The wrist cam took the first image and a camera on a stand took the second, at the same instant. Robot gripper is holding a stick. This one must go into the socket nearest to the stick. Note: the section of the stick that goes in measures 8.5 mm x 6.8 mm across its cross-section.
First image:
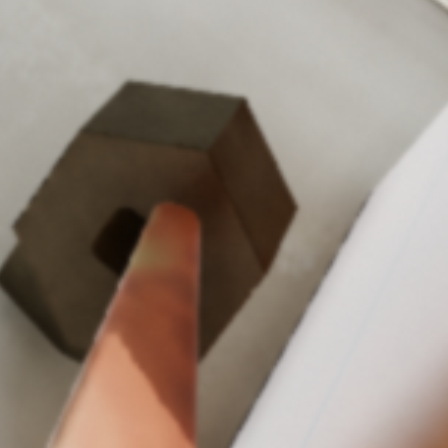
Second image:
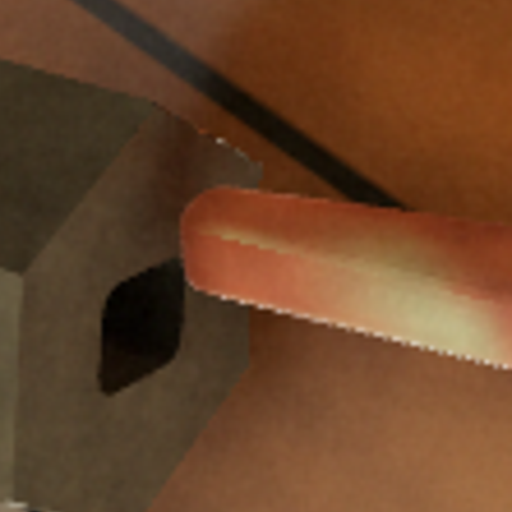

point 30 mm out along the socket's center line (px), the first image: (67, 348)

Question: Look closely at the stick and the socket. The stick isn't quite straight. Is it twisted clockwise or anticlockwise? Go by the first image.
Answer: anticlockwise

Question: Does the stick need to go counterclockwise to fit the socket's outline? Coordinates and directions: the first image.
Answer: No
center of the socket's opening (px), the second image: (142, 325)

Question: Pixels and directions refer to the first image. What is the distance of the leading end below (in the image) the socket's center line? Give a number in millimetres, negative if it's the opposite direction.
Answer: -5

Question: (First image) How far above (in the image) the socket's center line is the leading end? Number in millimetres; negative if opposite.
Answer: 5
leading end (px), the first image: (172, 224)
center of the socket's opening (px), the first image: (135, 250)

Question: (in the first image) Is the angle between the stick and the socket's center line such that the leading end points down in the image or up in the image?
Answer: up

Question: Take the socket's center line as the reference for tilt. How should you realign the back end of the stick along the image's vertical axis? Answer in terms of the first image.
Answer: Tilt it up
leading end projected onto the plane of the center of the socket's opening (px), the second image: (163, 227)

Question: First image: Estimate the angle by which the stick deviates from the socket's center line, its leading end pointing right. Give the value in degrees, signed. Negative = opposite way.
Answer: -8

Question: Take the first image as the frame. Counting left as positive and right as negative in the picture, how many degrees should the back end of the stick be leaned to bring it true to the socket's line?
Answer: 8°
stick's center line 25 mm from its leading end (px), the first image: (152, 316)
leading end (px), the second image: (189, 234)
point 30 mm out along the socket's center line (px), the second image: (491, 438)

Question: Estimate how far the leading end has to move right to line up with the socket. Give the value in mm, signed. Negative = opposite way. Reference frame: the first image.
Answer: -6

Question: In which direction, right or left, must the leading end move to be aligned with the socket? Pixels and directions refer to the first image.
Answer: left
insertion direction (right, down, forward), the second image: [-0.87, -0.22, 0.44]
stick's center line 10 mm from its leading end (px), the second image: (312, 258)
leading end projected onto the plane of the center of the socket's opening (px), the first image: (177, 218)
